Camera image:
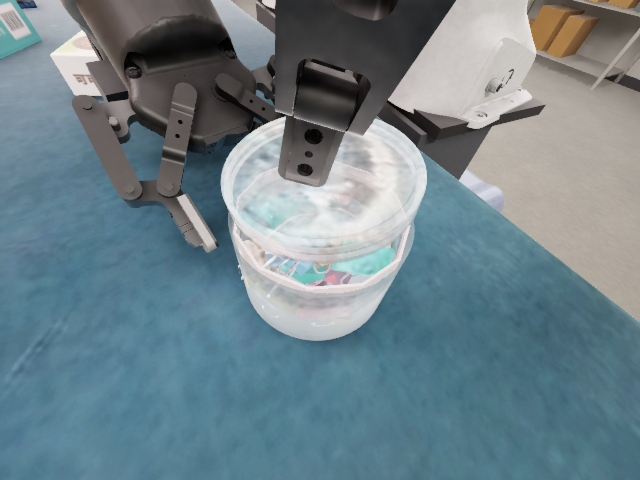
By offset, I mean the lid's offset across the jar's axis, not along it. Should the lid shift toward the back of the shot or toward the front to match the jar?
Toward the front

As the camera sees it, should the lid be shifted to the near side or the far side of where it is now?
the near side

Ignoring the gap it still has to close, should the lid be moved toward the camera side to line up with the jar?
Yes

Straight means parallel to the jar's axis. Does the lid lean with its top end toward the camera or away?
toward

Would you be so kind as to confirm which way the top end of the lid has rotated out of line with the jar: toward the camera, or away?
Toward

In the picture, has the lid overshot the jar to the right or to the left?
It has overshot to the left.

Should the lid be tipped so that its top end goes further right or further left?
right

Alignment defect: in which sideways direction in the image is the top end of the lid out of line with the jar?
Left
